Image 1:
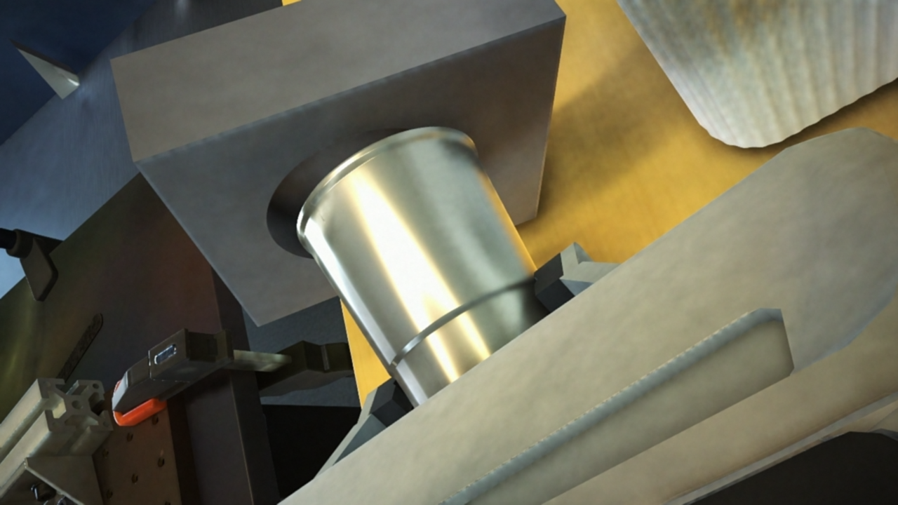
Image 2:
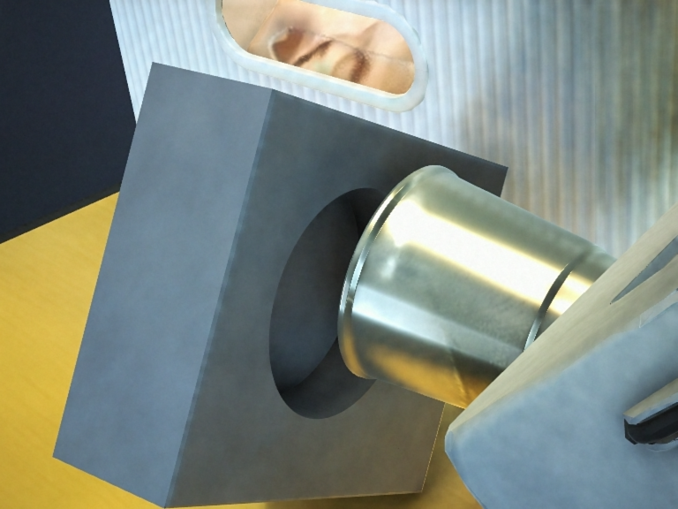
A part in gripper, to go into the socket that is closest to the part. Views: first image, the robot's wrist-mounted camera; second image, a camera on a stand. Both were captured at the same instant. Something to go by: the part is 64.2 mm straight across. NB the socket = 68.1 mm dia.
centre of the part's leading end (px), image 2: (401, 271)
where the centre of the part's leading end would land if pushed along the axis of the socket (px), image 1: (377, 171)
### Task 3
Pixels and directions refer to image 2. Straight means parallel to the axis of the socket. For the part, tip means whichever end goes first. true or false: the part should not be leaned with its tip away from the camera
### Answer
false
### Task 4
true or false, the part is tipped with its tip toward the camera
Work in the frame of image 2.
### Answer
true
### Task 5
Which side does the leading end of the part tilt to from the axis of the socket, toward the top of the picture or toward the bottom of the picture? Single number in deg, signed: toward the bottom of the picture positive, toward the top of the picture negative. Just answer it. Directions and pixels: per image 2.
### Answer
-5
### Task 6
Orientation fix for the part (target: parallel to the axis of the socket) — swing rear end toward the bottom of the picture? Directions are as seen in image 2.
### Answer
no
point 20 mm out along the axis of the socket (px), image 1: (384, 245)
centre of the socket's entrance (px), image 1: (364, 200)
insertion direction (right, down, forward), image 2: [-0.79, -0.24, 0.56]
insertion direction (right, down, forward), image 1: [-0.40, -0.79, 0.47]
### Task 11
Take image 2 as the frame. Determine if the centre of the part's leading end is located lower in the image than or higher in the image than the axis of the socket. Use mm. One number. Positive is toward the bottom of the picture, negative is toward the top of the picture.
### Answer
-14
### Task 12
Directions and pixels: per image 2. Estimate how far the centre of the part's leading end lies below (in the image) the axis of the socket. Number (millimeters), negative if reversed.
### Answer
-14
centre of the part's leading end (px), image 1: (389, 195)
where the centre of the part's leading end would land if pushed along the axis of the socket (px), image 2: (370, 262)
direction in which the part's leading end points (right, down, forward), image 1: [-0.48, -0.80, 0.37]
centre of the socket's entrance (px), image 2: (346, 304)
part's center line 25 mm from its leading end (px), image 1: (425, 257)
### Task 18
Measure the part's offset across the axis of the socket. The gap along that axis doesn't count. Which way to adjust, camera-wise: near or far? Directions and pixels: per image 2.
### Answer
Near.
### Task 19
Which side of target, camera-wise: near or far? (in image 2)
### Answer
Far.
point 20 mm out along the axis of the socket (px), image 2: (403, 322)
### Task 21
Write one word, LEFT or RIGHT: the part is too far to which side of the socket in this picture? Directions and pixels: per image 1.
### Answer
RIGHT
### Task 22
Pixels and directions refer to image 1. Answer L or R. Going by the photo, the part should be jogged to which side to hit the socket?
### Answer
L
